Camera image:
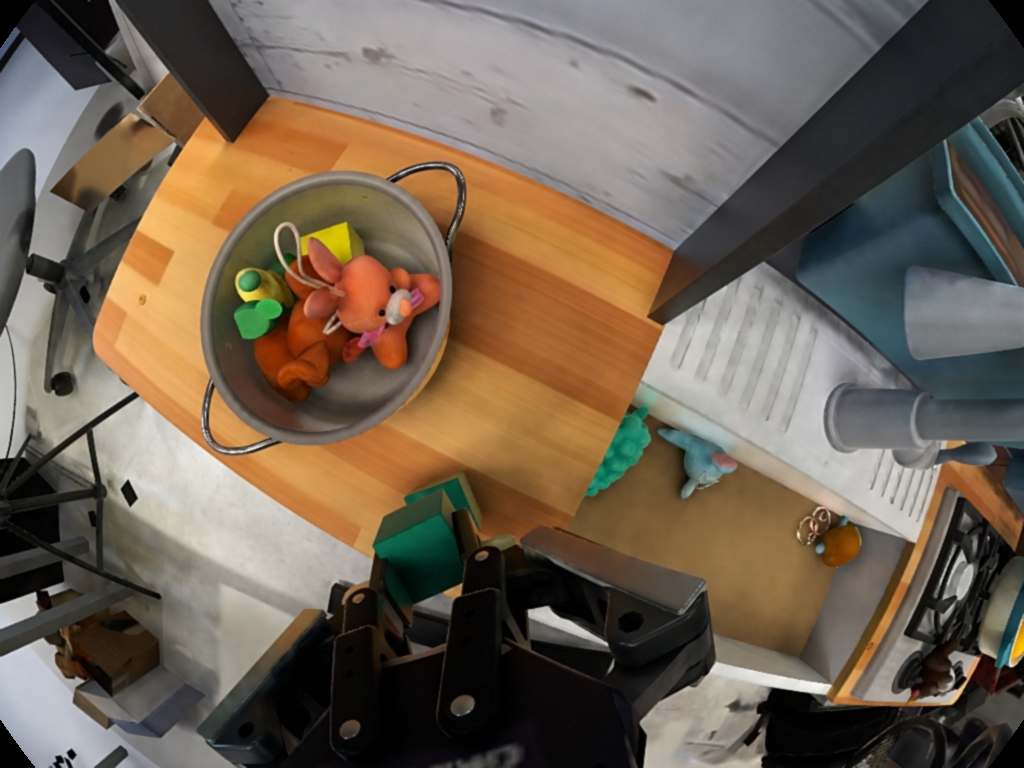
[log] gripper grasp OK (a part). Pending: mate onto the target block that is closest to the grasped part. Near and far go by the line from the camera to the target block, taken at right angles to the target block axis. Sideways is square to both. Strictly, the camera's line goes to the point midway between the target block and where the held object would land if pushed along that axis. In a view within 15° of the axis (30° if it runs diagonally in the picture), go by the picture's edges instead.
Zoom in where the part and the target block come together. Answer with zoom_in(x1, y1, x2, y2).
zoom_in(350, 450, 510, 610)
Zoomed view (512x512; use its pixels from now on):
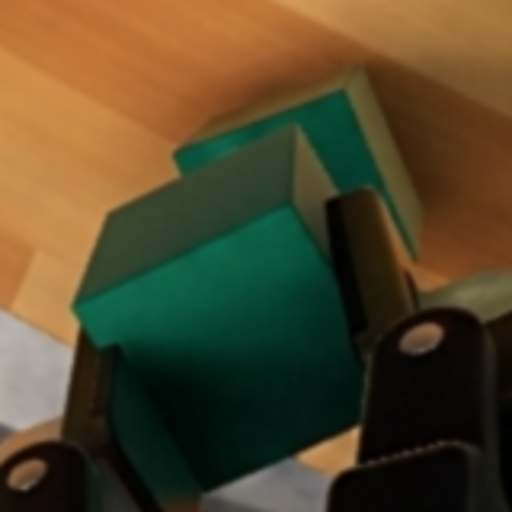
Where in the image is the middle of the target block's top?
(293, 208)
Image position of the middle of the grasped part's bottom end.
(253, 256)
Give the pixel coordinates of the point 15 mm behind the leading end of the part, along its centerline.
(248, 305)
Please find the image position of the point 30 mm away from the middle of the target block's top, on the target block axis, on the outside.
(262, 264)
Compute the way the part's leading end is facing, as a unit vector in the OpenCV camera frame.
[-0.14, -0.08, 0.99]
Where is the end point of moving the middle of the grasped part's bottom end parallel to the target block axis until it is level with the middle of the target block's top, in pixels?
(282, 207)
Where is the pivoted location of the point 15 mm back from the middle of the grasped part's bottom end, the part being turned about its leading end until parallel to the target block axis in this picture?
(233, 289)
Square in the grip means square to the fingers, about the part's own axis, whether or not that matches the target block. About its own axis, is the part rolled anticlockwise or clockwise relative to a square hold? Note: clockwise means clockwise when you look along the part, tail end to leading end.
Anticlockwise
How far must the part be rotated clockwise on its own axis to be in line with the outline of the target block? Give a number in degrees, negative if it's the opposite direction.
6
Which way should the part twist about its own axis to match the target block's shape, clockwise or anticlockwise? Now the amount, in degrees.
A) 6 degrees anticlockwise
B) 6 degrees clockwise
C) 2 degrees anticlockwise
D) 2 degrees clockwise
B
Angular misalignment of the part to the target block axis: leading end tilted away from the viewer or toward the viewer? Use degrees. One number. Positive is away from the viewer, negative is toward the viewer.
-4
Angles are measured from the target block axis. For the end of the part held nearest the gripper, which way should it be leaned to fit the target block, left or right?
left
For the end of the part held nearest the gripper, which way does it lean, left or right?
right
